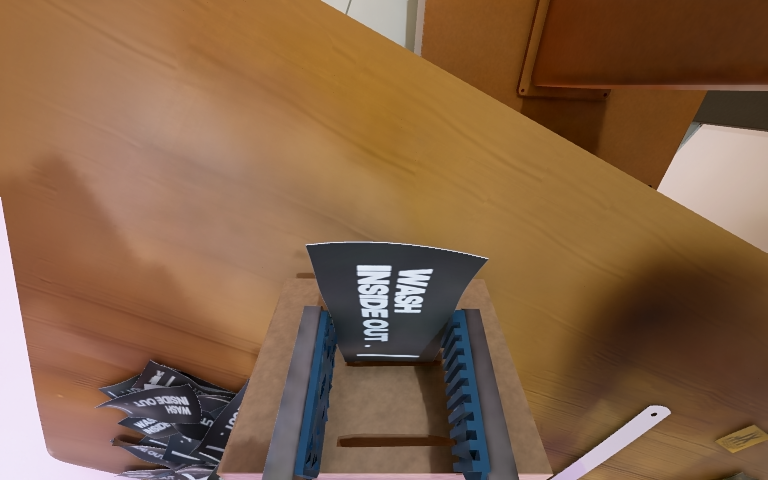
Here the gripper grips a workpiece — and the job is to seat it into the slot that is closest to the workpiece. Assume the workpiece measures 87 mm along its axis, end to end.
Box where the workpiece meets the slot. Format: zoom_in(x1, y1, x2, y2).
zoom_in(270, 130, 590, 450)
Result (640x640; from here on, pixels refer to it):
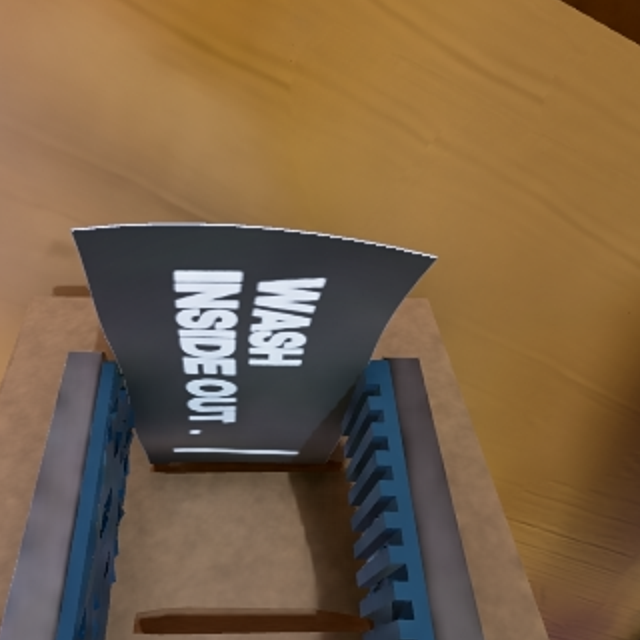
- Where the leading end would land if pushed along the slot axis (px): x=237, y=463

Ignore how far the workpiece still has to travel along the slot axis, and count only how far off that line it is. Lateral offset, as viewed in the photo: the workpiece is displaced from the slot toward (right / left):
Left
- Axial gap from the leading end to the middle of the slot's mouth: 0.3 mm
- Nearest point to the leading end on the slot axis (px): x=247, y=462

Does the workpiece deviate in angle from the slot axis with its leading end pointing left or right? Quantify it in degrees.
Left, 1°
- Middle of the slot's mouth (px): x=247, y=463

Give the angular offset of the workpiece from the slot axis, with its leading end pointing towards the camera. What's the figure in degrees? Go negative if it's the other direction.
-12

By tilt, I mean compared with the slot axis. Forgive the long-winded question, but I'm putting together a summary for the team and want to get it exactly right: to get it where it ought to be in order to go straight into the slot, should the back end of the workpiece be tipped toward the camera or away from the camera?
Away
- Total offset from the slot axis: 2.3 mm
